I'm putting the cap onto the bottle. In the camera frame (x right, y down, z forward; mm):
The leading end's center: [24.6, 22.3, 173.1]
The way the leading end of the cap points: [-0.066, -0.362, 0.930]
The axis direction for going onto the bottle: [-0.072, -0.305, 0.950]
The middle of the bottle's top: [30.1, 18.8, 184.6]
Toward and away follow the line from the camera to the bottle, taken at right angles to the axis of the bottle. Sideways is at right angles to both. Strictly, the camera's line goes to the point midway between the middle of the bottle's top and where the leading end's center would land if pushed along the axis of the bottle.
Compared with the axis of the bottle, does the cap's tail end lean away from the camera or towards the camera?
away

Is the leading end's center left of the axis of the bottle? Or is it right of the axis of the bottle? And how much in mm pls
left, 5.6 mm

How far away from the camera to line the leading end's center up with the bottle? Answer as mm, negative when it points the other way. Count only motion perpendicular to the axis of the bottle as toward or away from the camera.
+3.1

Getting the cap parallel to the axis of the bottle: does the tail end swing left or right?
right
